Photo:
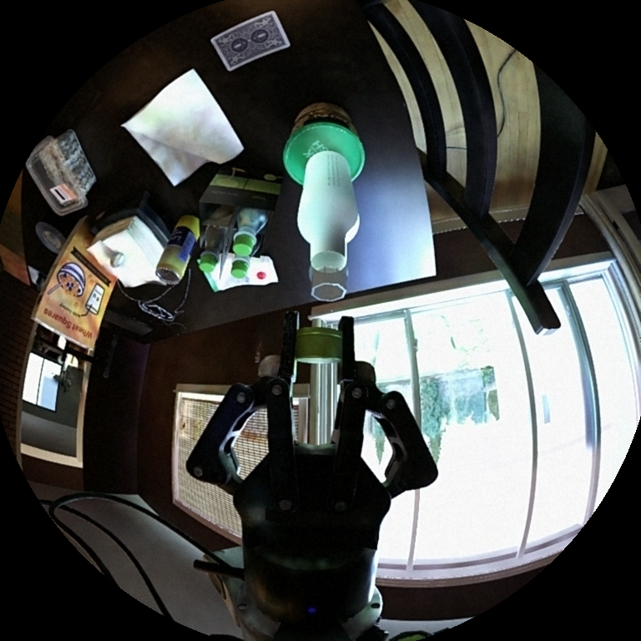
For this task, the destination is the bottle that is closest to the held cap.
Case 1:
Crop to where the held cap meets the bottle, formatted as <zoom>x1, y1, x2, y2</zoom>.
<zoom>260, 240, 390, 370</zoom>
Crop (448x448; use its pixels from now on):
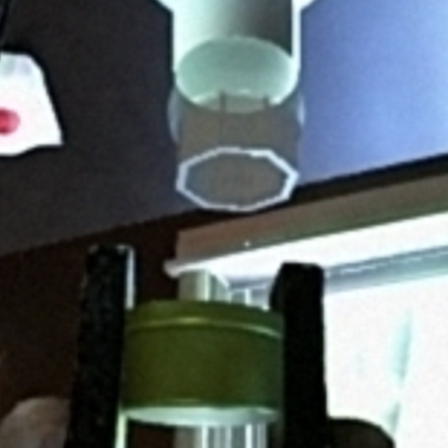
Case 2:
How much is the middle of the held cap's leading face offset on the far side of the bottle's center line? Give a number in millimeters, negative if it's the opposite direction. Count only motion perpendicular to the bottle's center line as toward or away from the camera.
0.2
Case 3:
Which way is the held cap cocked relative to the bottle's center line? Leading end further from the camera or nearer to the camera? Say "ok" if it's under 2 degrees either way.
nearer
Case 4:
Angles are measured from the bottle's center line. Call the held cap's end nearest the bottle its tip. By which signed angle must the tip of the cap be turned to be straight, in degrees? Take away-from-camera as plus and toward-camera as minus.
+8°
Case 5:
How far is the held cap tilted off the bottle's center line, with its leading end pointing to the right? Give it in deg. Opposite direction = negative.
1
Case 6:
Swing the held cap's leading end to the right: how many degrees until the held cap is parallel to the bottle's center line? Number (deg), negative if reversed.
-1
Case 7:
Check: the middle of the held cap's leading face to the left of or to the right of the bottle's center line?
left
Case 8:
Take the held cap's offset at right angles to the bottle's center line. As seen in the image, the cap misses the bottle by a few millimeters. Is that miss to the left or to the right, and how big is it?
To the left, 5.3 mm
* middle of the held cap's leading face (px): (203, 320)
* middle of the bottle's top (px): (236, 181)
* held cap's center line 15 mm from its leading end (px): (200, 411)
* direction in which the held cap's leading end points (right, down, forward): [0.03, -0.96, 0.28]
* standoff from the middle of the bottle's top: 26.8 mm
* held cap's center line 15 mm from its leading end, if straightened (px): (201, 409)
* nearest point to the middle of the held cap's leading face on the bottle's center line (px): (235, 320)
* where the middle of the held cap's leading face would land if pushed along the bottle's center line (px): (206, 181)
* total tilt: 8 degrees
